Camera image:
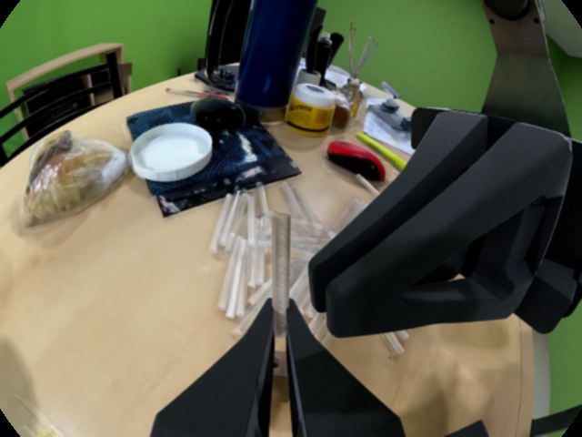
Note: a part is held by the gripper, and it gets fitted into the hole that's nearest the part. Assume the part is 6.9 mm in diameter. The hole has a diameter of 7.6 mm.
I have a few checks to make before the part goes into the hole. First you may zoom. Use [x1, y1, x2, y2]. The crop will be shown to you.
[210, 250, 350, 390]
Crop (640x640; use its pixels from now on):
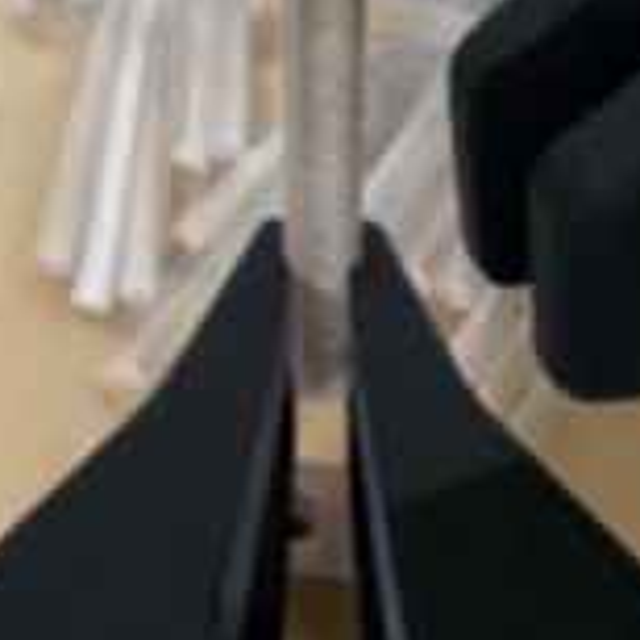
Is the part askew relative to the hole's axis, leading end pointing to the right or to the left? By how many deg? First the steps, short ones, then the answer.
Leading end at (322, 381)
30 mm back along its center line: (322, 110)
If it were straight, that would be at (342, 143)
The difference has a component of 22.0 px to the left
At about 12.24 px/mm, that's 22.0 / 12.24 = 1.8 mm
Its back end leans asin(1.8 / 30) = 3° that way, so its leading end points to the right
Final answer: right, 3°
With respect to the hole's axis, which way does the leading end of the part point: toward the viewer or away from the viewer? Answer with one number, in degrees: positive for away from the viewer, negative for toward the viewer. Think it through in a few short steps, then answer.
Leading end at (322, 381)
30 mm back along its center line: (322, 110)
If it were straight, that would be at (342, 143)
The difference has a component of 35.3 px away from the viewer
At about 7.43 px/mm, that's 35.3 / 7.43 = 4.8 mm
Its back end leans asin(4.8 / 30) = 9° that way, so its leading end points toward the viewer
Final answer: -9
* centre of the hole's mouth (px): (286, 515)
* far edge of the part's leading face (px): (324, 358)
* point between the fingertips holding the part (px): (321, 263)
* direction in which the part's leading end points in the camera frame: [-0.02, 0.97, 0.24]
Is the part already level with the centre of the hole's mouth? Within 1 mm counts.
no
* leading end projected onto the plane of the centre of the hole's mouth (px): (310, 530)
